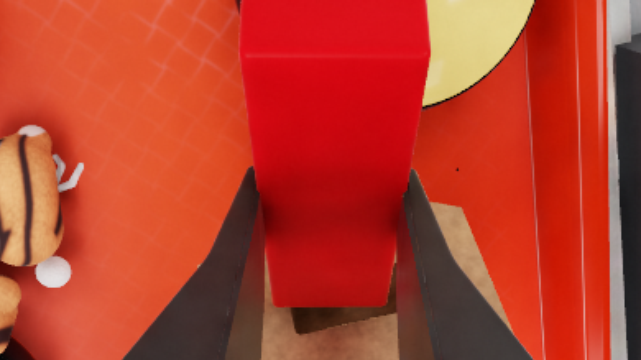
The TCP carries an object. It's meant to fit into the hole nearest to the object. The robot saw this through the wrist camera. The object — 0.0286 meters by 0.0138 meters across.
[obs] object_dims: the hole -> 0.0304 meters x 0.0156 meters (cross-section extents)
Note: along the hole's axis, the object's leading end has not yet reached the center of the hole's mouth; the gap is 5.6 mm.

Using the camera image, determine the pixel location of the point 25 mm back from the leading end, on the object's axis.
[330, 234]
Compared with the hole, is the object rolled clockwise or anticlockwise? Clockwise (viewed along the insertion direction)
Clockwise
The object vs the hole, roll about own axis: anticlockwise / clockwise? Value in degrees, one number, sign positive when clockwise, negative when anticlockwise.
+12
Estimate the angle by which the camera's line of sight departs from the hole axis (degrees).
34
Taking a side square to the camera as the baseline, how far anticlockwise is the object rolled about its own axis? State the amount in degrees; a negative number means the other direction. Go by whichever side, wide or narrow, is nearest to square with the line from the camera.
+2
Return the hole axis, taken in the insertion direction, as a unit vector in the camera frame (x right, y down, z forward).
[0.08, 0.56, 0.82]
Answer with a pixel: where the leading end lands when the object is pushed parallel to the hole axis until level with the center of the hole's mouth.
[331, 296]
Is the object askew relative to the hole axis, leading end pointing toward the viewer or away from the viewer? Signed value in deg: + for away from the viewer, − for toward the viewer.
+9
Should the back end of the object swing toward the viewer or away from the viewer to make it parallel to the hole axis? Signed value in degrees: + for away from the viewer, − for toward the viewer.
+9
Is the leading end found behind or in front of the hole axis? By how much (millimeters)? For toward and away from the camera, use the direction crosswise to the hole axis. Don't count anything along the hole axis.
1 mm behind
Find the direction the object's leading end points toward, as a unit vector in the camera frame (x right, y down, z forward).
[-0.02, 0.43, 0.90]
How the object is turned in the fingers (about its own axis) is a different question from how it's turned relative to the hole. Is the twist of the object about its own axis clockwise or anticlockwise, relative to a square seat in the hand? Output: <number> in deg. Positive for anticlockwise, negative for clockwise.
+1
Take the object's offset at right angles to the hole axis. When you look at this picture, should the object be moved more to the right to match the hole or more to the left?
right
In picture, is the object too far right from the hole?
No
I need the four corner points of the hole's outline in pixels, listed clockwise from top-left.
[285, 286], [397, 261], [413, 309], [296, 336]
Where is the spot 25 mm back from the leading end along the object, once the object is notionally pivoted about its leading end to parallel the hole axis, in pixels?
[319, 220]
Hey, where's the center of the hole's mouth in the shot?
[347, 297]
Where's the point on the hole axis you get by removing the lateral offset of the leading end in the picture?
[346, 285]
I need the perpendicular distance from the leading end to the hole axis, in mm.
4
